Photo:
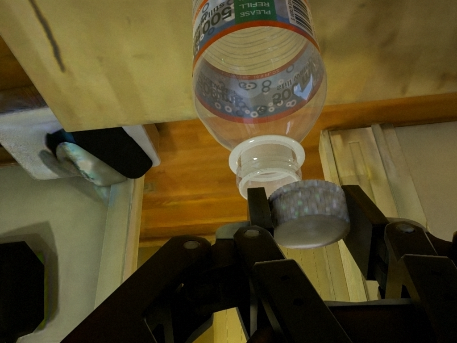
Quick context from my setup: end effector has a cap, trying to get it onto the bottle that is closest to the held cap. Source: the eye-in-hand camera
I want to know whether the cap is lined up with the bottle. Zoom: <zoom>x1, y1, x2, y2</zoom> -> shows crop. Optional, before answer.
<zoom>190, 80, 390, 280</zoom>
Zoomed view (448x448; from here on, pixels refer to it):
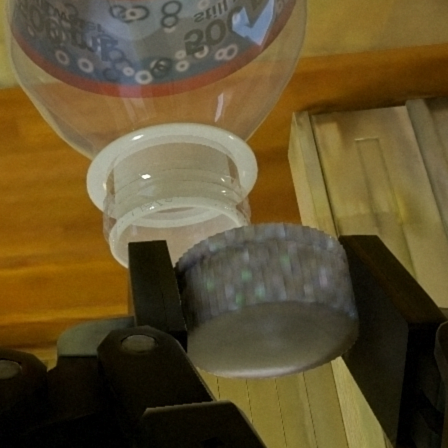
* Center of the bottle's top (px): (179,242)
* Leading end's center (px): (257,268)
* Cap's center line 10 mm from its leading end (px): (266,319)
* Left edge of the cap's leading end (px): (171,279)
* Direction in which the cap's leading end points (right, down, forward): [-0.04, -0.82, 0.57]
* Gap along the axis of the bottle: 6.2 mm
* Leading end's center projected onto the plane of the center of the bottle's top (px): (252,239)
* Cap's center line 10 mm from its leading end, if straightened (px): (266,319)
